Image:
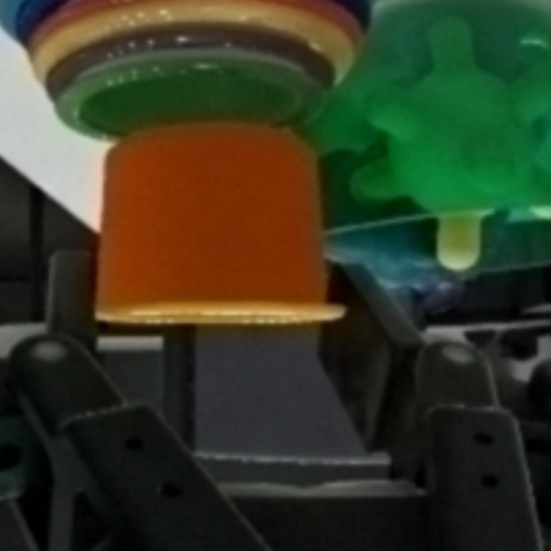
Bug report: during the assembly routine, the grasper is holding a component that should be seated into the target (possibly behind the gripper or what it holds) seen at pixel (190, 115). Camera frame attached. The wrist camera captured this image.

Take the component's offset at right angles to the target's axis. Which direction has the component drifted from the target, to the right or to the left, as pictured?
It has drifted to the right.
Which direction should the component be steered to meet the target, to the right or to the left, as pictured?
It should be steered to the left.
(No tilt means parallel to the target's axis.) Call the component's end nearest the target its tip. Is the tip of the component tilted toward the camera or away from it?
toward
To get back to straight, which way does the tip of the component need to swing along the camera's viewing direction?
Away from the camera
